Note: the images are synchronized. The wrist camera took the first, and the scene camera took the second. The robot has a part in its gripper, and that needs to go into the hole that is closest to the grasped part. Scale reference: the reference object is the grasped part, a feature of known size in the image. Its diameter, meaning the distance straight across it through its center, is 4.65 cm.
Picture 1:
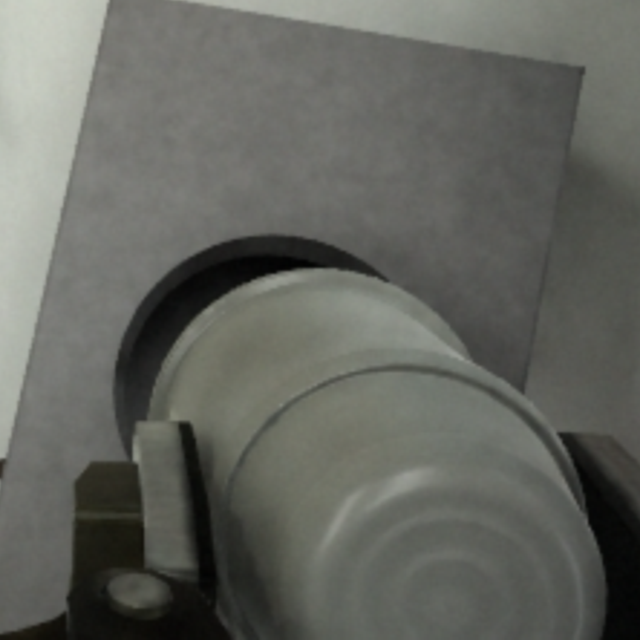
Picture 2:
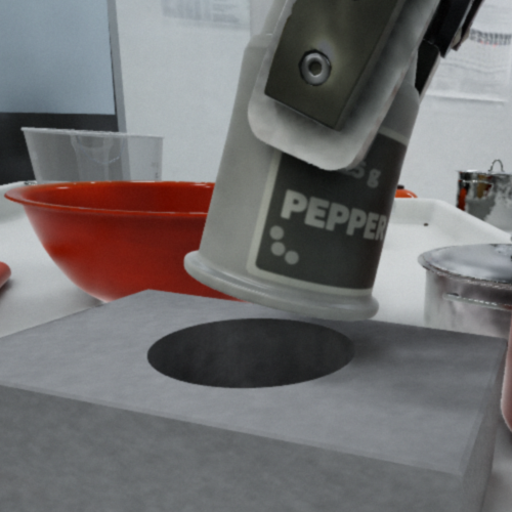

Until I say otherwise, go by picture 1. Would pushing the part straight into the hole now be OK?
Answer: Not yet. Swing the part's rear end 5 deg to the left and 13 deg toward the top of the picture, pivoting on its leading end. Move the part 4.8 mm to the left and 5.9 mm toward the top of the picture. Then guide it straight in.
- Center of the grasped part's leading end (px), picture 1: [314, 432]
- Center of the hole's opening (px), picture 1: [273, 393]
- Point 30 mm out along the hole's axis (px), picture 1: [282, 386]
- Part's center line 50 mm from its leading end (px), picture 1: [396, 539]
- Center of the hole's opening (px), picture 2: [255, 347]
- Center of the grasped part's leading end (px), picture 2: [283, 289]
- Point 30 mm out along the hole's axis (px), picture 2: [252, 221]
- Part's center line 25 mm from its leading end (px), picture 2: [308, 186]
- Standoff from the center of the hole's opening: 13.6 mm
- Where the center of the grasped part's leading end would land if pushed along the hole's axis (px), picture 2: [284, 342]
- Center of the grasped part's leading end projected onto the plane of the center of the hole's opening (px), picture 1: [308, 432]
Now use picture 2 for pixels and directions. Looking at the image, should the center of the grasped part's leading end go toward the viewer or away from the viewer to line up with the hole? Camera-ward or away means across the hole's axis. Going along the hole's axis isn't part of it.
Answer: Toward
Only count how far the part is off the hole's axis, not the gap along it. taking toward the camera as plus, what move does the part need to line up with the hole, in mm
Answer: +3.1 mm
